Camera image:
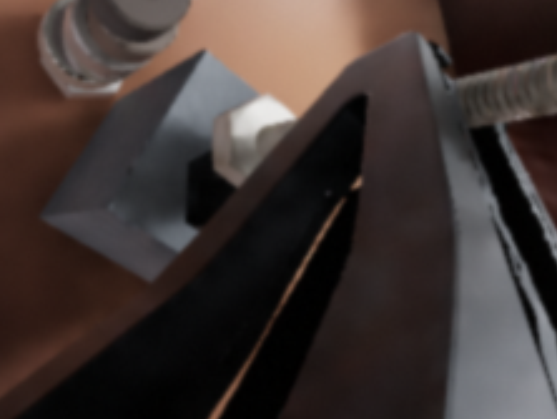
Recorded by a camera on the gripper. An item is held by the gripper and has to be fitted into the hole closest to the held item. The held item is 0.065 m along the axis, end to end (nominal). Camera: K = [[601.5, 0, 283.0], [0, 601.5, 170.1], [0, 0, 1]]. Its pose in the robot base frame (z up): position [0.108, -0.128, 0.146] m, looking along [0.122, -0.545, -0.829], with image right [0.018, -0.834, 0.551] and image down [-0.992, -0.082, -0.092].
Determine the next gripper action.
Tilt the item's back end 3° to the near side, pivoting on its leading end. Move the item 7.7 mm toward the bottom of the picture. Then slide it straight in.
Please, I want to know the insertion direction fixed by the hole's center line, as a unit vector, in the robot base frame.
[0.00, 0.00, -1.00]
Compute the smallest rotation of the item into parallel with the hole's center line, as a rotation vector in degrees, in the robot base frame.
[-3, 0, 0]
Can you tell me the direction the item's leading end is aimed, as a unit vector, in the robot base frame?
[0.00, 0.06, -1.00]
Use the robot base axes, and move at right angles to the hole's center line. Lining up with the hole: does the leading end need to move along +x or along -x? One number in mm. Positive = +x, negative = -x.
-7.5
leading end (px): (248, 147)
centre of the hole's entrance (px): (231, 194)
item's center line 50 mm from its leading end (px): (506, 94)
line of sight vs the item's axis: 34°
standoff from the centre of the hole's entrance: 8.4 mm
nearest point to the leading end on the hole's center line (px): (254, 191)
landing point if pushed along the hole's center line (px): (225, 153)
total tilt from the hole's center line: 3°
